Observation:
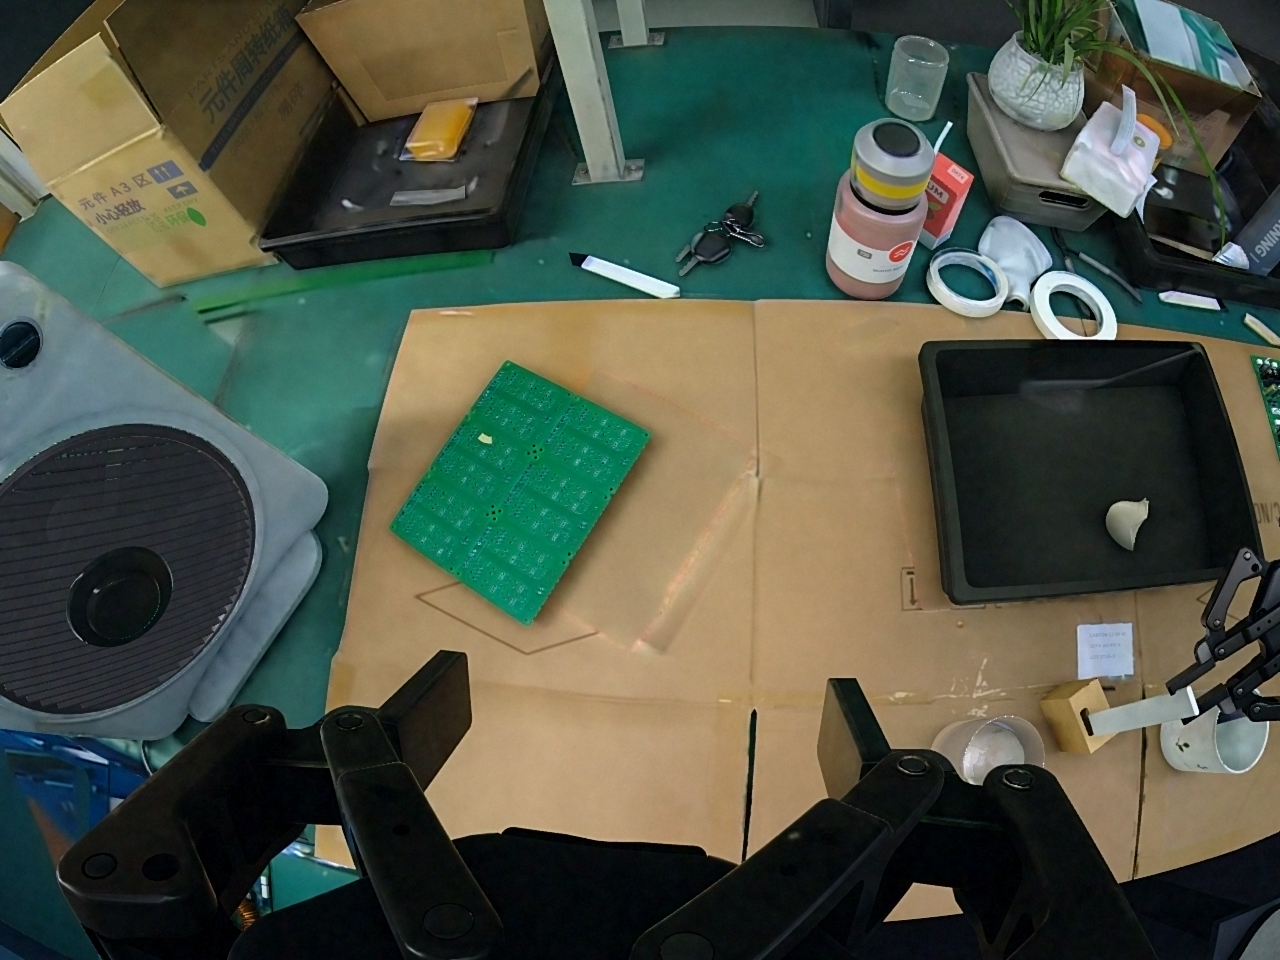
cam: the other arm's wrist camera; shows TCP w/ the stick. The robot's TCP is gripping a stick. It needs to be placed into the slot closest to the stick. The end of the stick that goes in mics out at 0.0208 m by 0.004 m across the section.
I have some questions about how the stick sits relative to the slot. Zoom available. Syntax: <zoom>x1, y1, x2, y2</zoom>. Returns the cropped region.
<zoom>1050, 690, 1150, 790</zoom>
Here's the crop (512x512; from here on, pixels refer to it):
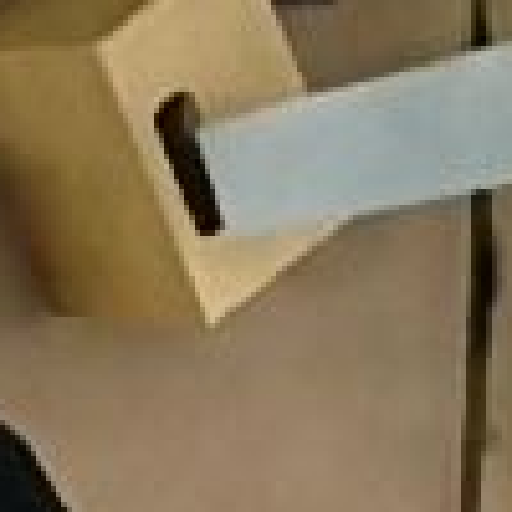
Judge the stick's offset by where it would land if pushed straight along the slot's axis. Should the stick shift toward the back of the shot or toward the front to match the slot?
Toward the front
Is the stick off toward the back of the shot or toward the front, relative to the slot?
Toward the back
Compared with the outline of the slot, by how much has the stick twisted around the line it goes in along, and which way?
Clockwise, 11°.
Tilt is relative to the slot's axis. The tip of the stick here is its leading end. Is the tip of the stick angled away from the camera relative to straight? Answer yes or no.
yes
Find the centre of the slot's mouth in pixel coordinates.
(195, 164)
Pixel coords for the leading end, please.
(219, 180)
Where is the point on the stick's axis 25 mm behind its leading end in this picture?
(289, 163)
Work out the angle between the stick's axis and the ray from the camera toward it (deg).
29
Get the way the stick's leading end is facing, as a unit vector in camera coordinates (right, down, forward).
[0.19, 0.44, 0.88]
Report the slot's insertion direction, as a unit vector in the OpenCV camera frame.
[0.12, 0.34, 0.93]
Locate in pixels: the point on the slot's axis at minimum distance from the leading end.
(207, 163)
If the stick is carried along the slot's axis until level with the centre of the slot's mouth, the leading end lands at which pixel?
(207, 180)
